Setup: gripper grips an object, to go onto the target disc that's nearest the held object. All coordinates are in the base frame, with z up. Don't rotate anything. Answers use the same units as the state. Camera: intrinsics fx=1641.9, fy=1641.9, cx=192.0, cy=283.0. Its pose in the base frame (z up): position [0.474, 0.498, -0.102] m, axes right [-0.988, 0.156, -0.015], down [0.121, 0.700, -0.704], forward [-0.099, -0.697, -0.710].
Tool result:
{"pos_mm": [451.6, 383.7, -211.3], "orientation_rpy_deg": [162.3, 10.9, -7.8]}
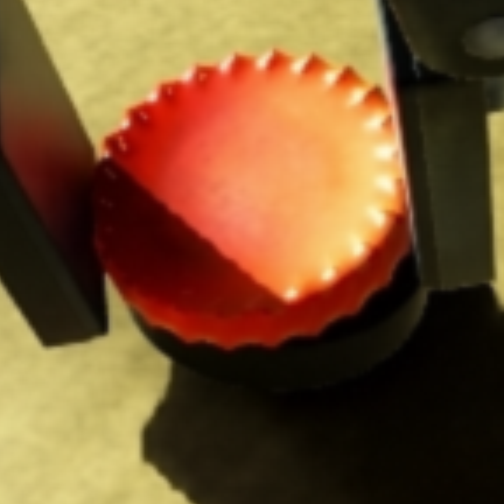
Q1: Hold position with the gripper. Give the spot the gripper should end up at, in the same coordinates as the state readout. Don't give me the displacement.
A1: [451.6, 383.7, -211.3]
